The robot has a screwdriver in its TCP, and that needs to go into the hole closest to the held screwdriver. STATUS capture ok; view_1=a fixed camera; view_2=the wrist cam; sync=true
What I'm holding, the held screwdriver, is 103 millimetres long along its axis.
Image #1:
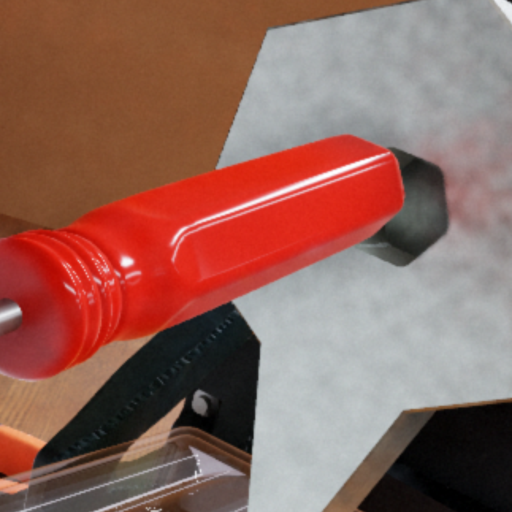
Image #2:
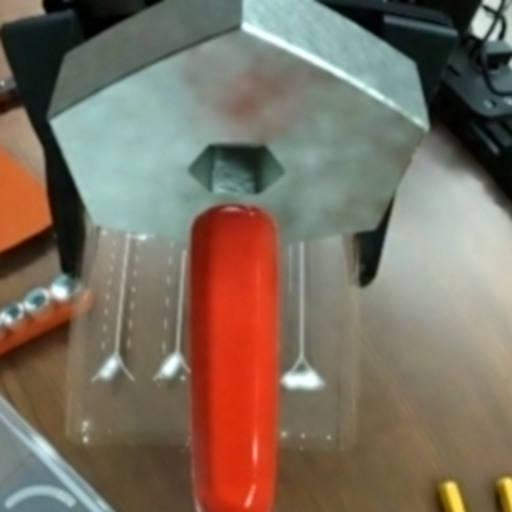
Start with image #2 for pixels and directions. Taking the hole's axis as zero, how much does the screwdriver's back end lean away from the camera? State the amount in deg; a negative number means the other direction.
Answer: +13

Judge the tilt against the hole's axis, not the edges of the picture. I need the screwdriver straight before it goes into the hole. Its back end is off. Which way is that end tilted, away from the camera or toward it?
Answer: Away from the camera.

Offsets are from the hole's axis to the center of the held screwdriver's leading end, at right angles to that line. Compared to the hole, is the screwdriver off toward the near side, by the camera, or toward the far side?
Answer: Toward the near side, 3 mm.

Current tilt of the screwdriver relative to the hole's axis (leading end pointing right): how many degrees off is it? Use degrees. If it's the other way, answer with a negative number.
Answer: -1
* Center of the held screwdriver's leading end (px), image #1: (367, 181)
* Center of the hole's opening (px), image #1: (396, 206)
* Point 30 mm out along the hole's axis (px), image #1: (272, 202)
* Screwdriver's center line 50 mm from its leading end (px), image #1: (35, 303)
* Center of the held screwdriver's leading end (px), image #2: (234, 210)
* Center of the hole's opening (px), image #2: (236, 170)
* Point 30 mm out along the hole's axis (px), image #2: (232, 342)
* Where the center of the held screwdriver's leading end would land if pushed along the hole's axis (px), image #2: (235, 159)
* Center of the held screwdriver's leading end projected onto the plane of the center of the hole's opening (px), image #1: (403, 185)
